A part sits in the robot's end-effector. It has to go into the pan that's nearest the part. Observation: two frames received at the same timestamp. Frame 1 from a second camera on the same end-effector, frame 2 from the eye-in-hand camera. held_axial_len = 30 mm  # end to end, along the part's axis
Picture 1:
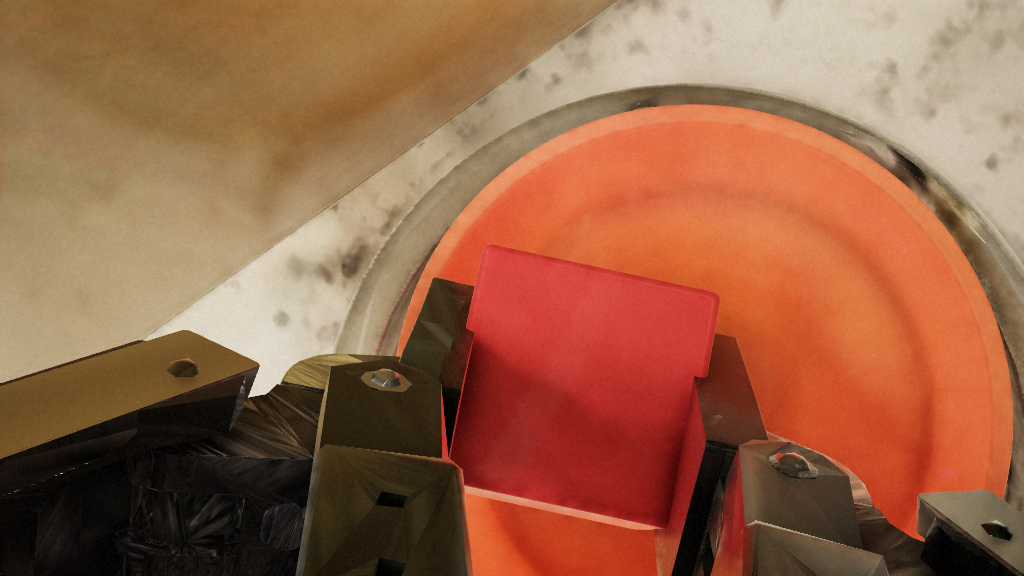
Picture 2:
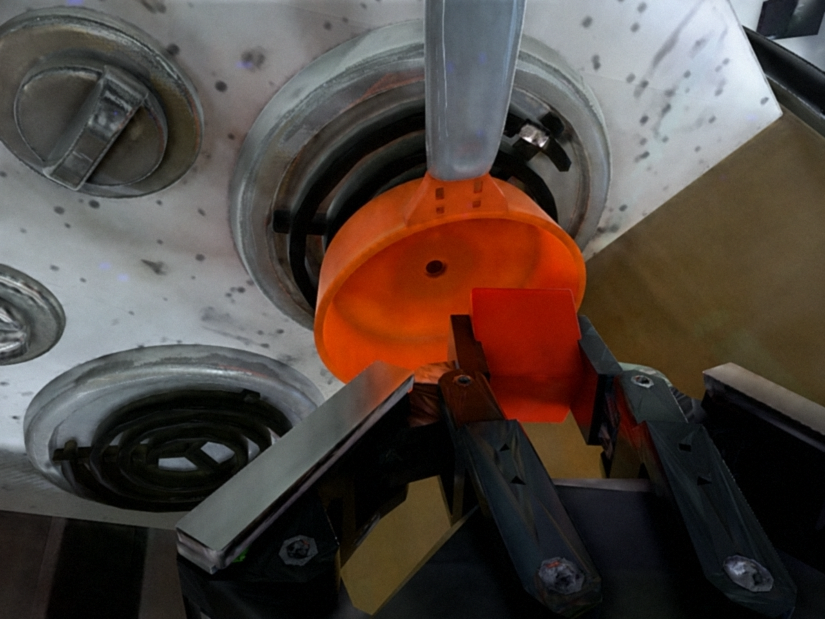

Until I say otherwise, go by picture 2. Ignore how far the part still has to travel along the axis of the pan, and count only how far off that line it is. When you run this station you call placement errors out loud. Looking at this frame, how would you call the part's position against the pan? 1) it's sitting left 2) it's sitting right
2

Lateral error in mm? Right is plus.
18.1 mm

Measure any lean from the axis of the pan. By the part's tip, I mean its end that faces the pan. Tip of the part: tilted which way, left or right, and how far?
14° to the right

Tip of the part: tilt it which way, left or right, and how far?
14° to the left

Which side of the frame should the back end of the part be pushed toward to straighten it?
Right
